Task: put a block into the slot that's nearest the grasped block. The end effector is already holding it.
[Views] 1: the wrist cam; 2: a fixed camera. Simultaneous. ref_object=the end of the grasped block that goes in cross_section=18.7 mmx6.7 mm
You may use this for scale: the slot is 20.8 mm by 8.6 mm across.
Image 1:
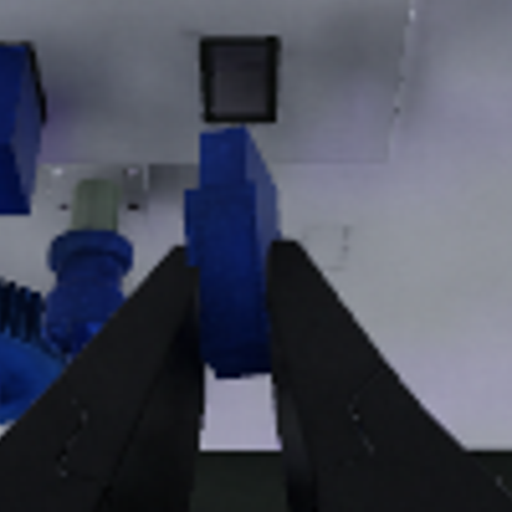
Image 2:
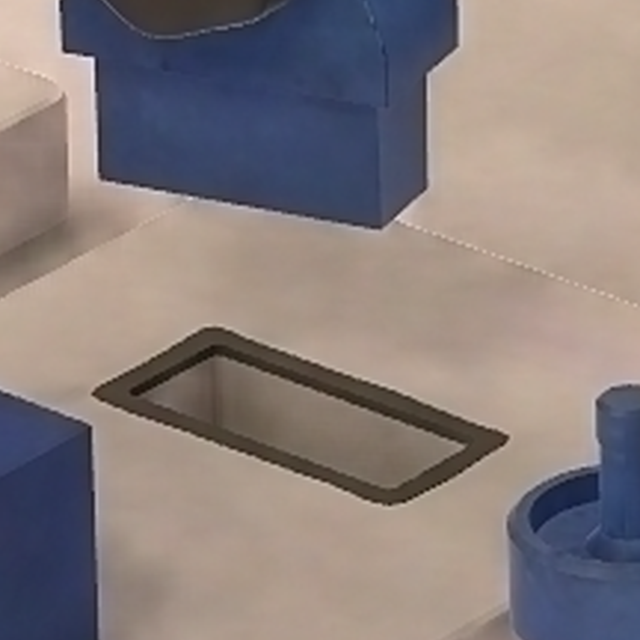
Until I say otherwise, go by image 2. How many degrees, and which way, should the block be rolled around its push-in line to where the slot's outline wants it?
15° clockwise.
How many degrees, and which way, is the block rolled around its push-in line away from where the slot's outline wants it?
15° counterclockwise.
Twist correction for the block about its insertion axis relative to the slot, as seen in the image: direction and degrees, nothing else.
clockwise 15°
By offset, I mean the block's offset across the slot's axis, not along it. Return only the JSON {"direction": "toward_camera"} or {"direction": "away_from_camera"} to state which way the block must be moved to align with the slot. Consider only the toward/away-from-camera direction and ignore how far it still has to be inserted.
{"direction": "toward_camera"}
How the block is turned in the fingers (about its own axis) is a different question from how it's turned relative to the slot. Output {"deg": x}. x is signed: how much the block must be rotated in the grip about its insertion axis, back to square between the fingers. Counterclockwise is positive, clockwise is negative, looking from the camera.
{"deg": -11}
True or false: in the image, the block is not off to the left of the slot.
False
